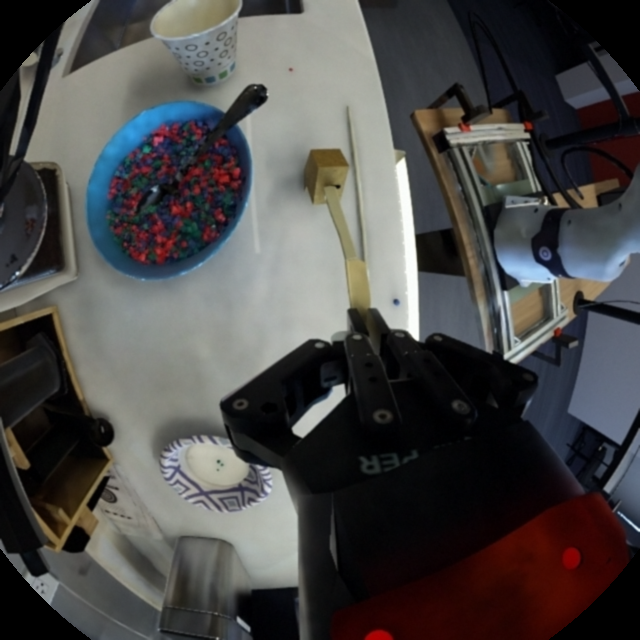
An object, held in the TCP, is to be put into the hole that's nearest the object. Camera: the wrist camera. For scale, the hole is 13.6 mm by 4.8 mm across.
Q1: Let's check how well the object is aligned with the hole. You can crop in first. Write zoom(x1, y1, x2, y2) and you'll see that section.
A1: zoom(280, 150, 380, 250)
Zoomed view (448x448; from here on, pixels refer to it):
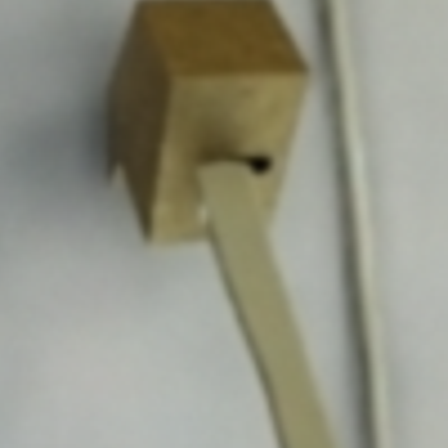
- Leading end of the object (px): [218, 163]
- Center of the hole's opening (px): [237, 166]
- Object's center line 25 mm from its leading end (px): [239, 247]
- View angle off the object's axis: 41 degrees
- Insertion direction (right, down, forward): [-0.24, -0.92, 0.31]
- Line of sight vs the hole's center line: 46 degrees
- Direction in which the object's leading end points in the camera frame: [-0.13, -0.92, 0.37]
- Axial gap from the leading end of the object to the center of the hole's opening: 2 mm
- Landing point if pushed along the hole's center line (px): [216, 157]
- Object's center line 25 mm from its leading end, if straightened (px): [253, 249]
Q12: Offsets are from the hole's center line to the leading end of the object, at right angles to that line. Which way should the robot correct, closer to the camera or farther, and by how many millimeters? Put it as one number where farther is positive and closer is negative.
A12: +5 mm
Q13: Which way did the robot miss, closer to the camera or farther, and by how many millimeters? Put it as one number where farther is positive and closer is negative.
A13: -5 mm
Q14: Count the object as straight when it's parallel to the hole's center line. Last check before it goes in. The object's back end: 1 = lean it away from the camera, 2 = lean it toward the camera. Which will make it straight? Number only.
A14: 1
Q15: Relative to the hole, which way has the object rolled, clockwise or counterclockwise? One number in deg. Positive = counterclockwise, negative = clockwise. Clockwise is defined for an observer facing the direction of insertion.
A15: +6
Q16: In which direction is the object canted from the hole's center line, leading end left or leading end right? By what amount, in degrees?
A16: 5 degrees right
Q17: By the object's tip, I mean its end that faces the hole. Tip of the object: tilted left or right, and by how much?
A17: Right by 5°
